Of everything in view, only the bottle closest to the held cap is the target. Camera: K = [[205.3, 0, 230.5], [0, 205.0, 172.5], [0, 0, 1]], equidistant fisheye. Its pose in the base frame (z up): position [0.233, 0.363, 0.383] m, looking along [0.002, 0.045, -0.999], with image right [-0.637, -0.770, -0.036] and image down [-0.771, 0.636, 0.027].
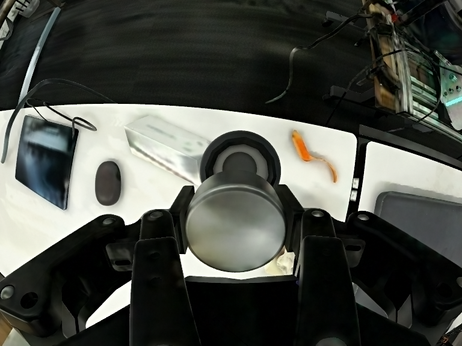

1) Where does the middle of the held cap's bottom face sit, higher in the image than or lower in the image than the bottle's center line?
lower

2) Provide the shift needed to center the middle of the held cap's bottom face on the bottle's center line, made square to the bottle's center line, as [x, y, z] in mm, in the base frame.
[15.1, -16.3, 0.0]

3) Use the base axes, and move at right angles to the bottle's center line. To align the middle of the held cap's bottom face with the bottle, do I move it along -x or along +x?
+x

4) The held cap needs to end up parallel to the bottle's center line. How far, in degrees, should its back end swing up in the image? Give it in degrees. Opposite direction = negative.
14

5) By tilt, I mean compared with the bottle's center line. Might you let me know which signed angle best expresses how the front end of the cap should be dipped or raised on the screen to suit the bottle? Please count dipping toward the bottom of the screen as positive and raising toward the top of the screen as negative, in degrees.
+14°

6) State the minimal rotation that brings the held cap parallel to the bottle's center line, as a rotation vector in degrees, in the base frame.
[9, 11, 0]

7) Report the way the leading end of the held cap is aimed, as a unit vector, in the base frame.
[0.20, -0.15, -0.97]

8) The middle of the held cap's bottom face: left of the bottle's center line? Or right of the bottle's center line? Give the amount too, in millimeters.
left, 3.0 mm
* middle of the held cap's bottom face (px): (235, 212)
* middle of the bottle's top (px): (240, 172)
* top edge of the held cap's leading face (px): (235, 169)
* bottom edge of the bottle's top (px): (240, 208)
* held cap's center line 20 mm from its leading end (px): (235, 231)
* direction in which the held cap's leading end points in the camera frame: [0.03, -0.27, 0.96]
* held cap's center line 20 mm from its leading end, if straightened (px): (234, 221)
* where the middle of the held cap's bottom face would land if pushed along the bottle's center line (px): (235, 208)
